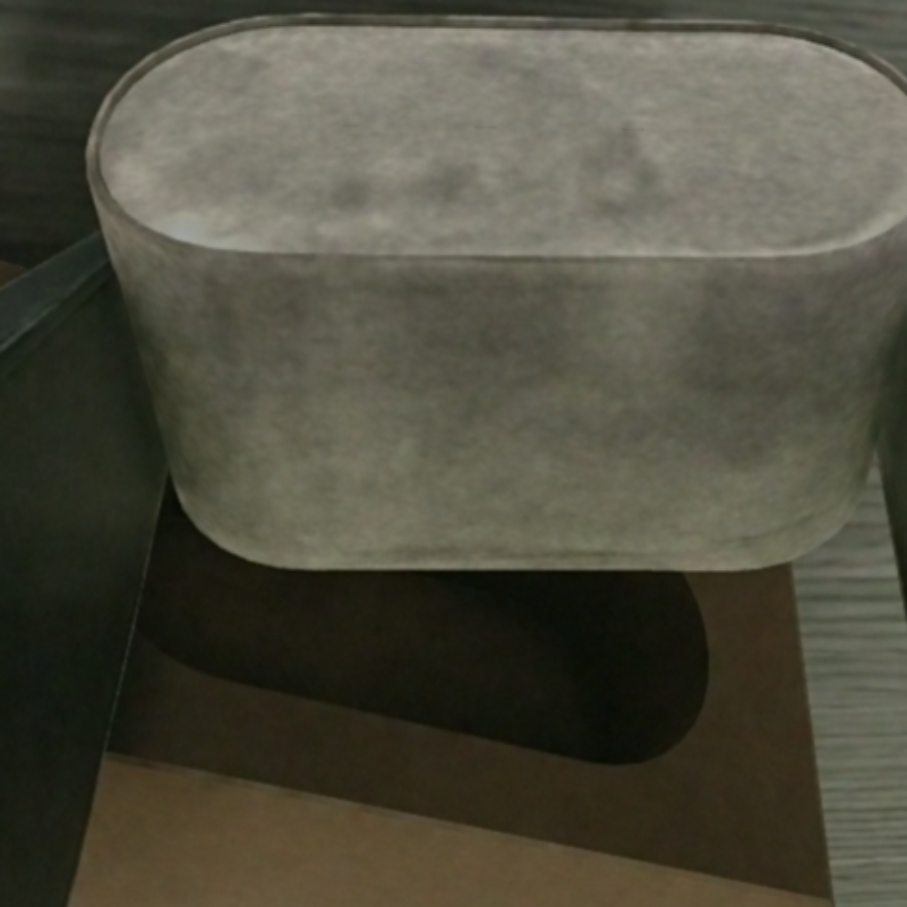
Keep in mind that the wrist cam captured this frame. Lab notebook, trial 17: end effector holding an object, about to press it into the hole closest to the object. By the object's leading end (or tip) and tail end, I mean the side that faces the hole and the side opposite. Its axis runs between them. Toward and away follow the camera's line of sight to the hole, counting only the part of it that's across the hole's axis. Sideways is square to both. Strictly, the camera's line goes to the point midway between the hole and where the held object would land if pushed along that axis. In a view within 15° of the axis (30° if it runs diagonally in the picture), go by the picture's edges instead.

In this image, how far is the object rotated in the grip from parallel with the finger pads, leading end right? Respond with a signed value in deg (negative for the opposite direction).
0
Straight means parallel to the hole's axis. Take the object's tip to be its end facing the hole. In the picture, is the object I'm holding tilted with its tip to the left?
No
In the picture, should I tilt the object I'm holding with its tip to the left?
Yes
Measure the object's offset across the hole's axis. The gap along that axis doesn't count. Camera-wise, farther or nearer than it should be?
Farther
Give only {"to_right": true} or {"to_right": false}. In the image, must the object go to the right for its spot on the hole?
{"to_right": true}
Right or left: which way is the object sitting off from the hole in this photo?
left
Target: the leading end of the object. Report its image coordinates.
(521, 442)
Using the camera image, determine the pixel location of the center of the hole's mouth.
(426, 579)
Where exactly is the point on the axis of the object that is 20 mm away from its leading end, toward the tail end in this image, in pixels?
(520, 311)
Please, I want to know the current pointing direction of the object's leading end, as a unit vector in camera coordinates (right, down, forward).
[-0.01, 0.74, 0.68]
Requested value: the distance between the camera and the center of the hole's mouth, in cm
17.6 cm
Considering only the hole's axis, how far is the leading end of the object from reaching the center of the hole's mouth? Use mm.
27.1 mm
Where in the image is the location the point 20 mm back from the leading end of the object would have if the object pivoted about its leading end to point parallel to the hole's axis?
(609, 328)
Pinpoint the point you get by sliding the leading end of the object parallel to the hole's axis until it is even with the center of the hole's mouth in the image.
(423, 570)
